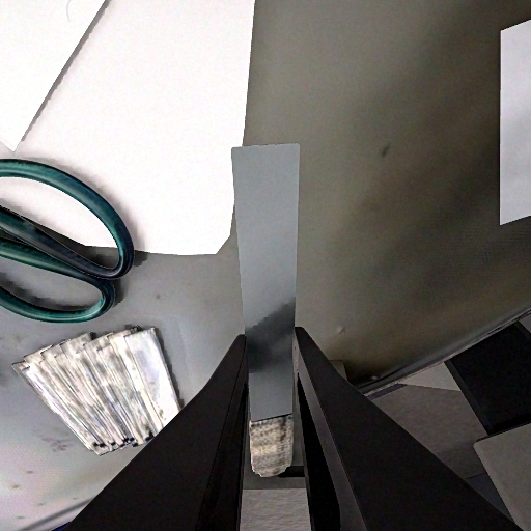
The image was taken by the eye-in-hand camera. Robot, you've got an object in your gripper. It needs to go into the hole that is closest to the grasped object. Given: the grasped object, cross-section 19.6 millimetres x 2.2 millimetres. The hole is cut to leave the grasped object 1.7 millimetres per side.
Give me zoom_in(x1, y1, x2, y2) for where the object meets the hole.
zoom_in(160, 351, 340, 531)
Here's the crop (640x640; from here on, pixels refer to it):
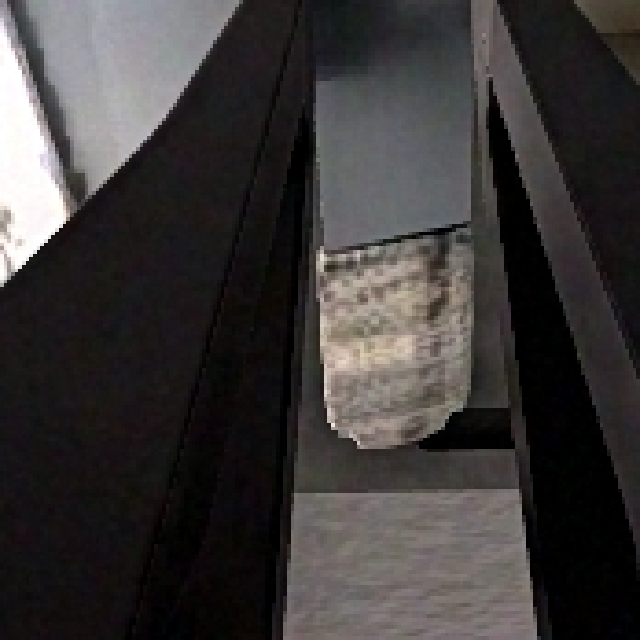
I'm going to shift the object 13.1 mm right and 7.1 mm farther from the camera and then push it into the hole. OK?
No. Roll the object 12° clockwise, as seen from its tail end. Then make that move, and push it straight in.
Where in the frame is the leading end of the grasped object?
[400, 436]
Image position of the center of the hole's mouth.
[493, 428]
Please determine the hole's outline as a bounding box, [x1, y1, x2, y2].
[414, 406, 573, 450]
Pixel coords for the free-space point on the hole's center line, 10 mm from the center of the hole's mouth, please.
[495, 391]
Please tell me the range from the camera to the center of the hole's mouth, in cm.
19.8 cm
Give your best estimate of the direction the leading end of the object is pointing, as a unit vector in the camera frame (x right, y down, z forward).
[0.02, 0.86, 0.51]
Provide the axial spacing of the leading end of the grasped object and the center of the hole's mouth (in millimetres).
11.6 mm
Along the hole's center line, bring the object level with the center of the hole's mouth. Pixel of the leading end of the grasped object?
[402, 479]
